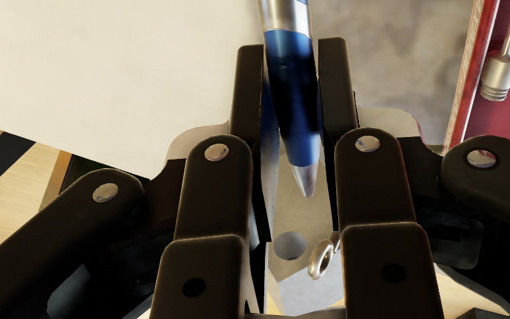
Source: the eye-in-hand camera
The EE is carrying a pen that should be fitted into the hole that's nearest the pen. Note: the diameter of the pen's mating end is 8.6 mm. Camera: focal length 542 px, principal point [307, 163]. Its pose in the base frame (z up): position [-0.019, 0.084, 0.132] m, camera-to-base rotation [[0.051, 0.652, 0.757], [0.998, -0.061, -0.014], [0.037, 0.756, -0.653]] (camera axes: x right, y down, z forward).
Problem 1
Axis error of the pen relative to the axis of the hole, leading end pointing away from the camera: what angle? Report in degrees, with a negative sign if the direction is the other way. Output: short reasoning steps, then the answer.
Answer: If it were straight, the pen would be seen about 38° from end-on
It's seen about 43° from end-on
Its tail end leans 43 - 38 = 5° away from the camera, so its leading end points towards the camera
Final answer: -5
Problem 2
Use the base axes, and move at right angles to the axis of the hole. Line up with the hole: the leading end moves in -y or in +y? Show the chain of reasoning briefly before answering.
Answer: Move right ≈ -7.9 mm, along [-0.04, 0.99, -0.12]
Move away from the camera ≈ -2.4 mm, along [0.00, -0.12, -0.99]
y: -7.9 × 0.99 + -2.4 × -0.12 = -7.5 mm
Final answer: -y
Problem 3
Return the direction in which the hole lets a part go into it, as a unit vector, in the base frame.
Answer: [1.00, 0.04, 0.00]
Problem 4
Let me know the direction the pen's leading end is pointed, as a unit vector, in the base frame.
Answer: [0.99, 0.04, 0.10]
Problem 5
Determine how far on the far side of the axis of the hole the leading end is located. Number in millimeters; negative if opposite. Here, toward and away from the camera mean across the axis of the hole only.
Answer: 2.4
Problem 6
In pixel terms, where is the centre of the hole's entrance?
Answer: [289, 245]
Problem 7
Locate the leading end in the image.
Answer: [308, 194]
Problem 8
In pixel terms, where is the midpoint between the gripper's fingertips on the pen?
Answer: [295, 78]
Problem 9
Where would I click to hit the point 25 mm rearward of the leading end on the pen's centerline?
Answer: [299, 126]
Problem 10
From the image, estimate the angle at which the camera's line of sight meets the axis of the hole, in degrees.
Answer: 33
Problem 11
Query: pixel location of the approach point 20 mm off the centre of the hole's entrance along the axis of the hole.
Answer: [281, 207]
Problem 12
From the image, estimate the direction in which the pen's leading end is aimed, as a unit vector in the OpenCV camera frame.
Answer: [0.09, 0.72, 0.69]
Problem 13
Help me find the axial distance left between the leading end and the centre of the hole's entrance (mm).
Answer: 20.1
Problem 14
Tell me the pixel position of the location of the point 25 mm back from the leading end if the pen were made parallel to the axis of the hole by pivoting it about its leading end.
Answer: [299, 133]
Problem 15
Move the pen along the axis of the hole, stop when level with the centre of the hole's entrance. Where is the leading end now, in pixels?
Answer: [313, 234]
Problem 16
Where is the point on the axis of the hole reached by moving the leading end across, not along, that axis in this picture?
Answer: [281, 206]
